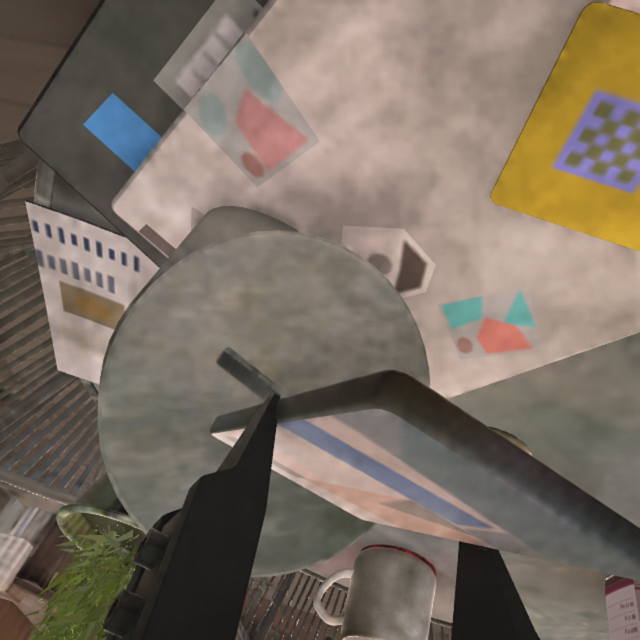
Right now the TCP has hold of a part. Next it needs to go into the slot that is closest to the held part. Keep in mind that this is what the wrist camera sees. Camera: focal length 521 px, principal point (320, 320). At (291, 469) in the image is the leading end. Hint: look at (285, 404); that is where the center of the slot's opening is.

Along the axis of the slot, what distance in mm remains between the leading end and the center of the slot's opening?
27.9 mm

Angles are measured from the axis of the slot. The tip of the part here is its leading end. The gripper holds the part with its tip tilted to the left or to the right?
The tip is tilted to the left.

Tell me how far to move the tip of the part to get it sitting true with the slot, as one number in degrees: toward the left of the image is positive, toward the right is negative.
-3°

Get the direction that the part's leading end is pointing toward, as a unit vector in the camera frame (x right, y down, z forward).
[-0.42, 0.23, 0.88]

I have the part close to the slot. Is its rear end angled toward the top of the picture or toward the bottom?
Top

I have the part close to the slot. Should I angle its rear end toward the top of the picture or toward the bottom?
Bottom

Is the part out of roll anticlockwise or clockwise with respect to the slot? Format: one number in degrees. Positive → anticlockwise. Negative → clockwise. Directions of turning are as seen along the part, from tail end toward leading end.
6

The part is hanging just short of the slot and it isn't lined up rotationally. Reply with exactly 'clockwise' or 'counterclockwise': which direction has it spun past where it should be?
counterclockwise

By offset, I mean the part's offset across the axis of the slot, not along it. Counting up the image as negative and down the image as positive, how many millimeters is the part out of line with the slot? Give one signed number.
+16.9 mm

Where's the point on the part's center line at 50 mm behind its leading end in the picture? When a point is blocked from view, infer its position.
(364, 474)

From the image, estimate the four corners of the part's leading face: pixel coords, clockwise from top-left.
(218, 416), (367, 501), (360, 519), (208, 433)

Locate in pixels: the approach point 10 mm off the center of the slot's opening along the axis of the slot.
(294, 408)

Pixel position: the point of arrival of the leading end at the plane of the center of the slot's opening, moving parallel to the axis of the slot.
(267, 448)

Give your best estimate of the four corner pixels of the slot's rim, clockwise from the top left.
(227, 345), (349, 441), (338, 457), (214, 362)
